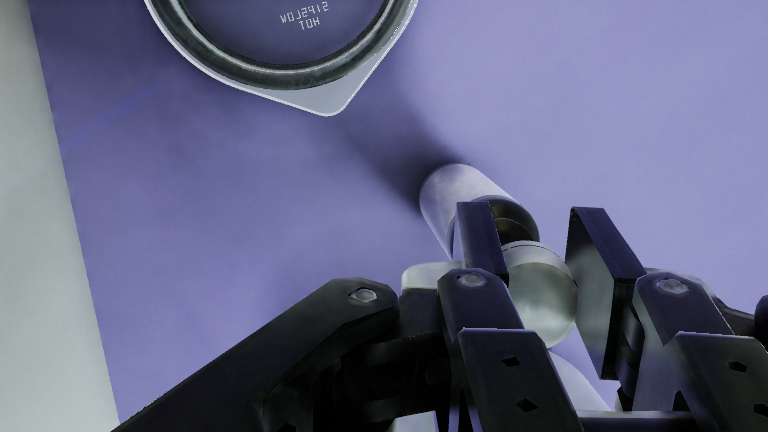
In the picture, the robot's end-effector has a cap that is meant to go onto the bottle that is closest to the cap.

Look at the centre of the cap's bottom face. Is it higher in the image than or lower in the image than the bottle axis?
lower
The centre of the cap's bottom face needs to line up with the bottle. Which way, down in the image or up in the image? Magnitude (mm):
up, 3 mm
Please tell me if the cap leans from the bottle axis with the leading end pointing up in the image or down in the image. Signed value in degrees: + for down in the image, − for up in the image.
-3
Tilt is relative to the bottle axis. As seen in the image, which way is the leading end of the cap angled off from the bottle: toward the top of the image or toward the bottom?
top
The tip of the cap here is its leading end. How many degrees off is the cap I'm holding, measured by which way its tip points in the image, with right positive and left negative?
6°
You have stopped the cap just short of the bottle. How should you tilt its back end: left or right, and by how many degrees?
Right, 6°
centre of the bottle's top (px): (504, 253)
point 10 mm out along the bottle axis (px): (514, 265)
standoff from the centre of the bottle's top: 15 mm
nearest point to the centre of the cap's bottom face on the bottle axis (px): (519, 271)
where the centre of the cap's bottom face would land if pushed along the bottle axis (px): (506, 265)
